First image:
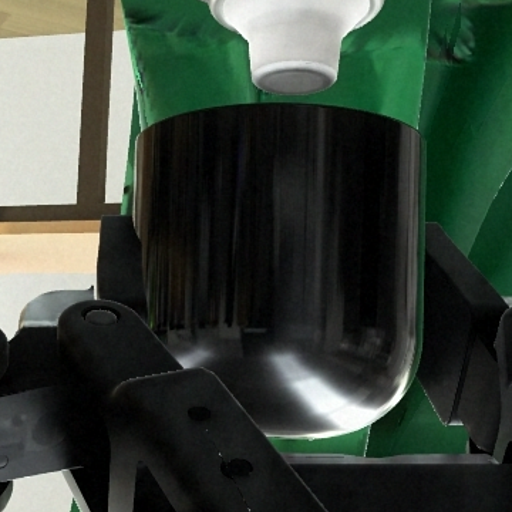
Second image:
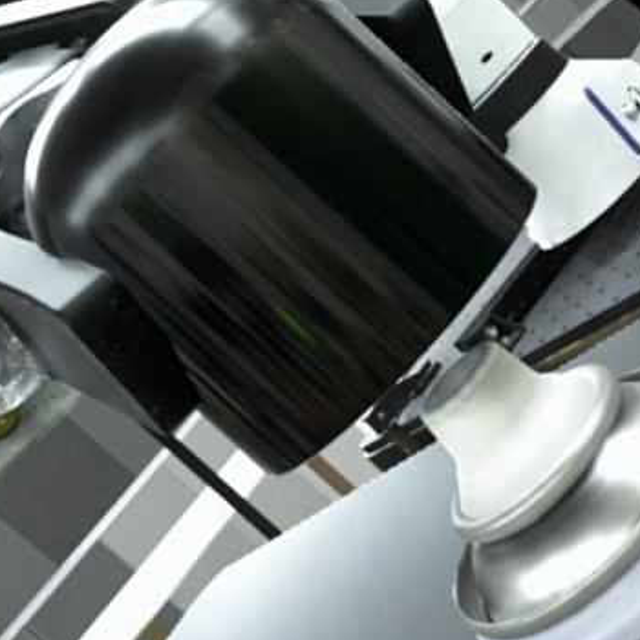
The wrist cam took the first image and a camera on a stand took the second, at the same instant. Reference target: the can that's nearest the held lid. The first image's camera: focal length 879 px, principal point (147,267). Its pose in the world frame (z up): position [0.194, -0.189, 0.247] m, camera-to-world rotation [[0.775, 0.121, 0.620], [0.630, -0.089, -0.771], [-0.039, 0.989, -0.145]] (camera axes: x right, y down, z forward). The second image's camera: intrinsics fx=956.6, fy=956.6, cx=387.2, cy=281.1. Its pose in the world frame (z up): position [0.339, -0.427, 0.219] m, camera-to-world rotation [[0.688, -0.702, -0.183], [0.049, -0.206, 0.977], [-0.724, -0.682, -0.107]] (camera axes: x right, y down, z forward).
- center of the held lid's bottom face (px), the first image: (277,149)
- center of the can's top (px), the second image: (454,377)
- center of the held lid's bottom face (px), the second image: (399,327)
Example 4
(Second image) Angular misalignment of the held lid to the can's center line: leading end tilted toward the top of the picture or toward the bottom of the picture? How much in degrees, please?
up, 0.4°
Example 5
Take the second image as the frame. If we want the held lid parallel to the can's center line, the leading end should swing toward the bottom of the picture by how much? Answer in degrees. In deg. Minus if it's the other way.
0.4
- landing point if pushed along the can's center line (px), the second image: (459,383)
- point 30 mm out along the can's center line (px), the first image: (291,242)
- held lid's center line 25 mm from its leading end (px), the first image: (273,281)
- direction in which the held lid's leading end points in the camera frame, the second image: [0.73, 0.68, 0.11]
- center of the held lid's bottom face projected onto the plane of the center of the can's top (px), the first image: (278,90)
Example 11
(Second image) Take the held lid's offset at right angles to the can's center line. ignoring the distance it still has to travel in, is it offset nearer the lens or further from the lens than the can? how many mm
nearer the lens, 4.7 mm
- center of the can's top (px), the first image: (293,82)
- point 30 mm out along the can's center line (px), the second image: (302,234)
